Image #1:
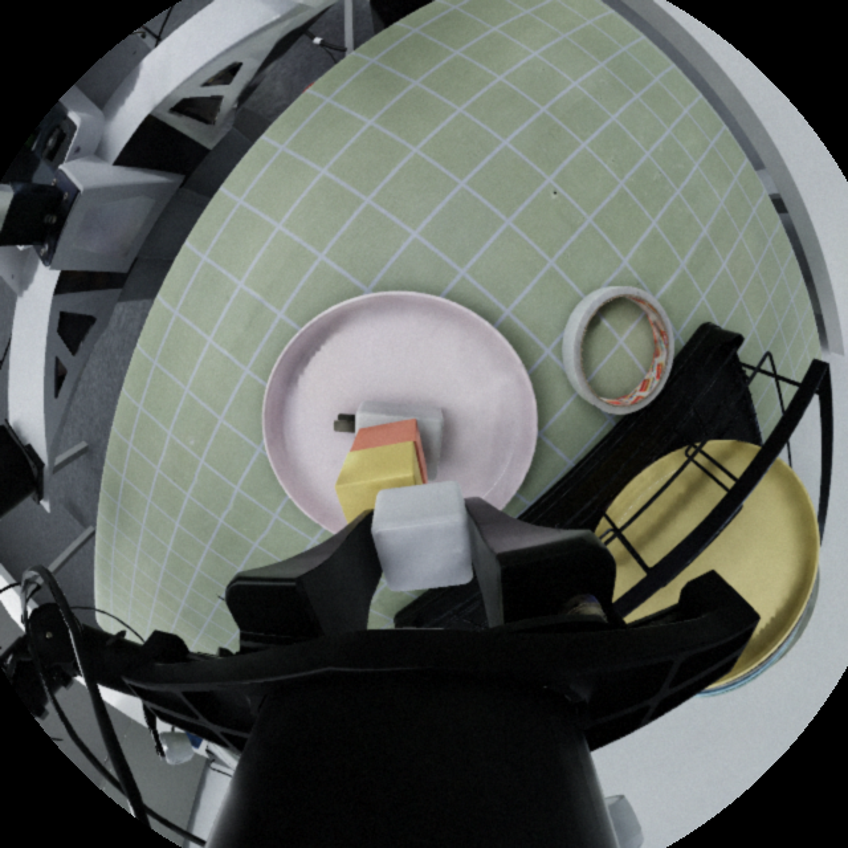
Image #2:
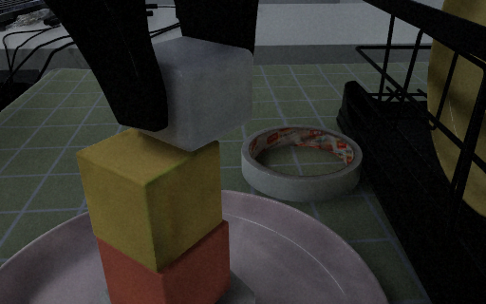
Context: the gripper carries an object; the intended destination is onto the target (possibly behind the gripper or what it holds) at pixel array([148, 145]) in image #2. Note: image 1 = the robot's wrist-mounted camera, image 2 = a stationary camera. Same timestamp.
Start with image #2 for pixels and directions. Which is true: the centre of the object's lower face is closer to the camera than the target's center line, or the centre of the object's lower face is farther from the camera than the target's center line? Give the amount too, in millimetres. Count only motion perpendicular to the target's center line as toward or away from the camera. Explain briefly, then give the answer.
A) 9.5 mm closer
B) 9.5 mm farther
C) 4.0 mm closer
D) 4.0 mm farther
Image #2: leading end at (189, 125), target at (148, 145)
Image #1: leading end at (423, 516), target at (382, 514)
Let g be the gap along the axis, d the offset away from image #2's camera, and s the offset to the right in image #2
s ≈ 14.5 mm
In image #2 it looks 5.7 mm out along the axis: 0.9 g + 0.44 d - 0.03 s = 5.7
In image #1 it looks -1.3 mm out along the axis: 0.59 g - 0.75 d + 0.31 s = -1.3
Solving: g = 2.2 mm, d = 9.5 mm
Answer: B

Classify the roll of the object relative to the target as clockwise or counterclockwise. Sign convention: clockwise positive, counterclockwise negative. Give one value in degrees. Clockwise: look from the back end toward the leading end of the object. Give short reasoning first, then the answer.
Across its leading end, its midline runs from (154, 141) to (219, 111)
Matched to the target, that would run from (156, 141) to (218, 110)
So it's rolled about 3° clockwise
Answer: 3
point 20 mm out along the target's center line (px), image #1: (378, 544)
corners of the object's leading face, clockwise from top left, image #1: (377, 487), (458, 477), (464, 541), (392, 549)
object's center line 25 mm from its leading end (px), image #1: (425, 557)
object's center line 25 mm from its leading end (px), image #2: (184, 55)
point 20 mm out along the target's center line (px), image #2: (141, 88)
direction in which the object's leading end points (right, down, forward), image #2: [0.00, 0.88, 0.48]
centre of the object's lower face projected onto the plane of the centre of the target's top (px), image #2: (190, 130)
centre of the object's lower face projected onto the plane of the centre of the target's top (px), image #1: (423, 513)
